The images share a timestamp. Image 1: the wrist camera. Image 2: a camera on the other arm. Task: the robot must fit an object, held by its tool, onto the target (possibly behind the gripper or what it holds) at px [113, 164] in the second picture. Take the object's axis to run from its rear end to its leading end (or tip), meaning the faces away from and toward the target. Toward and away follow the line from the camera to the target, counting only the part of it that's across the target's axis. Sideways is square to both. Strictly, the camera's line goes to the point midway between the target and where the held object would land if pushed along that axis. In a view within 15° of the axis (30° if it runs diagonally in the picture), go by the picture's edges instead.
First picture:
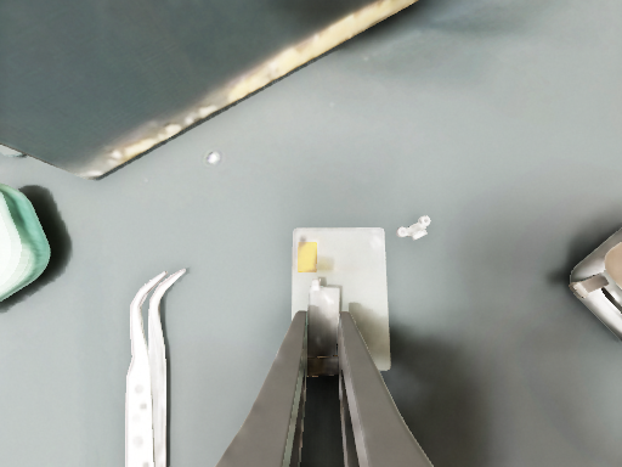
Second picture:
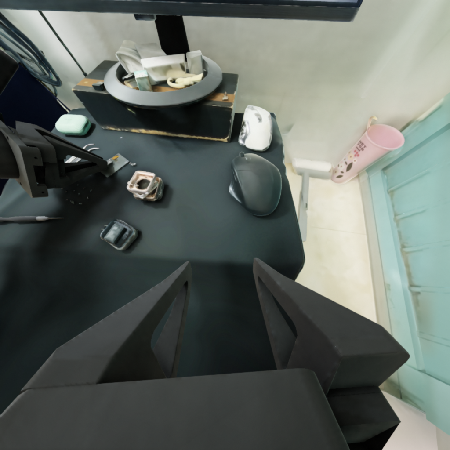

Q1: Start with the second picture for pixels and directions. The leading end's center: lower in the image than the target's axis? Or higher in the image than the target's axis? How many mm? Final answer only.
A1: 11.3 mm lower
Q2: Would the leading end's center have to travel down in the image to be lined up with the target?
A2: No
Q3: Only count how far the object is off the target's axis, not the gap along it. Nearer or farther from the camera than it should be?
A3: farther
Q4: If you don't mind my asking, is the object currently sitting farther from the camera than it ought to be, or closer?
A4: farther
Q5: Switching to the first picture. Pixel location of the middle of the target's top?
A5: [339, 295]
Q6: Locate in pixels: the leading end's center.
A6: [322, 327]
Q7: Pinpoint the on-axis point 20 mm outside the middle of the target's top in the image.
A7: [343, 303]
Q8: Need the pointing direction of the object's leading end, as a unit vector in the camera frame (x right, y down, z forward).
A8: [0.04, 0.16, 0.99]
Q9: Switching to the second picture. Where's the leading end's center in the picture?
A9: [105, 166]
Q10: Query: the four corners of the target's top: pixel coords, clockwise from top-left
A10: [96, 168], [118, 152], [129, 161], [107, 177]
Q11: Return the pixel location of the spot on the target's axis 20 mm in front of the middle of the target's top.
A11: [104, 156]
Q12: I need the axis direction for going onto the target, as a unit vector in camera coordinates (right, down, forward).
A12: [0.00, 0.35, 0.94]
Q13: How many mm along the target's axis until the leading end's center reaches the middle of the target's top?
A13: 2.0 mm
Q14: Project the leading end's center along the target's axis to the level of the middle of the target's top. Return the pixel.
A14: [106, 166]
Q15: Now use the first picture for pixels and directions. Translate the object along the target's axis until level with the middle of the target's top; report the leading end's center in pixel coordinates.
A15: [322, 326]
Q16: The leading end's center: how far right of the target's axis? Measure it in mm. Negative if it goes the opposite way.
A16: -6.0
